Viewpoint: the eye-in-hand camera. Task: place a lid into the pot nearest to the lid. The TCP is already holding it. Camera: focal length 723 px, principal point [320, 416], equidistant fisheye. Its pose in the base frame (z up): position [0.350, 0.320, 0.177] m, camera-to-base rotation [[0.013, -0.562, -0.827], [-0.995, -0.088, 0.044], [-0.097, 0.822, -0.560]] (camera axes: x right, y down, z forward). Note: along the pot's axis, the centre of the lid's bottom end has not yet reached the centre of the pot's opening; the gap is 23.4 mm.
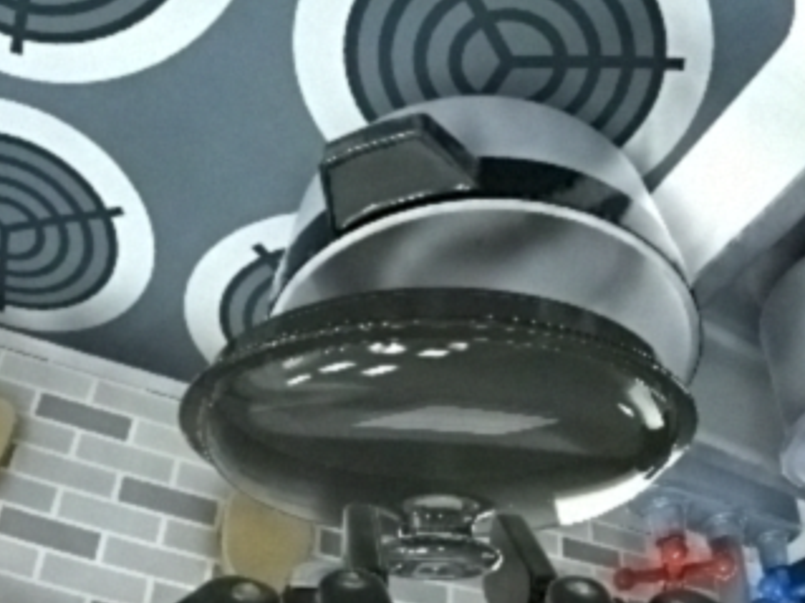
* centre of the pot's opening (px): [484, 375]
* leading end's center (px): [437, 410]
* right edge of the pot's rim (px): [686, 372]
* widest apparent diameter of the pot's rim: 417 px
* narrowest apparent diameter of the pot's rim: 268 px
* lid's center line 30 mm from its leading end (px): [436, 531]
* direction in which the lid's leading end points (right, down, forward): [0.06, -0.92, 0.38]
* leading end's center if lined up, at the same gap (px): [487, 446]
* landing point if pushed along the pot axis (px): [437, 337]
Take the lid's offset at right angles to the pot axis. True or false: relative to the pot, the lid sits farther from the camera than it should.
False
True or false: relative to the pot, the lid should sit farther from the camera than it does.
True
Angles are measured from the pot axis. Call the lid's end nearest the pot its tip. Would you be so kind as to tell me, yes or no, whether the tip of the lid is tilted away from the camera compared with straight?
No
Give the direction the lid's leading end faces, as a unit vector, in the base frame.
[0.21, 0.03, -0.98]
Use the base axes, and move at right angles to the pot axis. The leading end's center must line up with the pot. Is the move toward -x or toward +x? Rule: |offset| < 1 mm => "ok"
-x
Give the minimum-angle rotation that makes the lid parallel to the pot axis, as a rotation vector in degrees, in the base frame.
[-2, 12, 0]
